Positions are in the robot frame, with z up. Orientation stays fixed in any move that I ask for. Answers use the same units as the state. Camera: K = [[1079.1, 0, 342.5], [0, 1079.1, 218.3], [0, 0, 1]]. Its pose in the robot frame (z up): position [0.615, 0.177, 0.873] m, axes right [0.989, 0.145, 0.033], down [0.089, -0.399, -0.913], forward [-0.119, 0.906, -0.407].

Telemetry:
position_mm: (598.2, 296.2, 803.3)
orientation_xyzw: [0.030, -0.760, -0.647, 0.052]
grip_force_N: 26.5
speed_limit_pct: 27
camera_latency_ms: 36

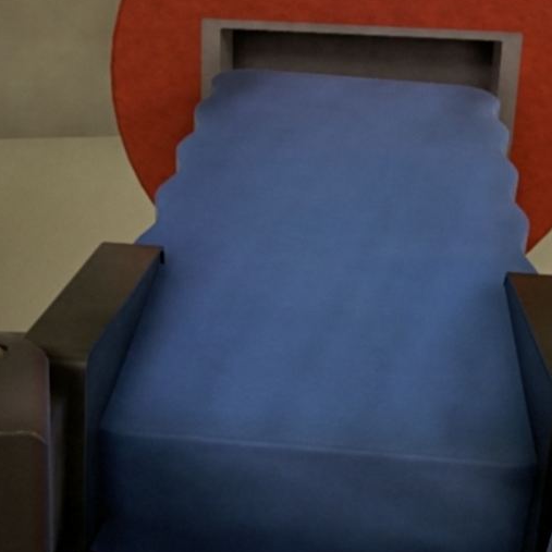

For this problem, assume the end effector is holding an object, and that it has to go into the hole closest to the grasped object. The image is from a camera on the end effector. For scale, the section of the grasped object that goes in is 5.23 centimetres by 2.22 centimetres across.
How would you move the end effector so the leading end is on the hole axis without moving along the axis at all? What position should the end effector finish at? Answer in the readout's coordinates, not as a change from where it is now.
(598.9, 296.3, 807.5)

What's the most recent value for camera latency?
36 ms
